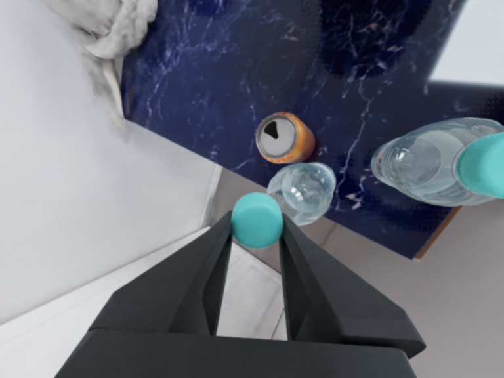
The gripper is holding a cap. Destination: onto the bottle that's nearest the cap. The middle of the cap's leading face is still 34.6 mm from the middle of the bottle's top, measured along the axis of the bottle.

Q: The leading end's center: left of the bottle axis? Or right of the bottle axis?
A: Left

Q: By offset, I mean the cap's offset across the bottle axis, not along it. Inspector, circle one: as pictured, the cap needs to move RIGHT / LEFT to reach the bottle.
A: Right

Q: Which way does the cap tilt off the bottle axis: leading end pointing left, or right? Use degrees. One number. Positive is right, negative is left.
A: -26

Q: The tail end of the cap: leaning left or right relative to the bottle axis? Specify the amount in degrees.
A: Right, 26°
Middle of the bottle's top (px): [284, 204]
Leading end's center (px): [256, 215]
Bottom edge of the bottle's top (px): [283, 223]
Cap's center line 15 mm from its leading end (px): [256, 226]
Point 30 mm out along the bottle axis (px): [270, 214]
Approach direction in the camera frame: [0.45, -0.14, 0.88]
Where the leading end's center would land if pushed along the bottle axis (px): [274, 203]
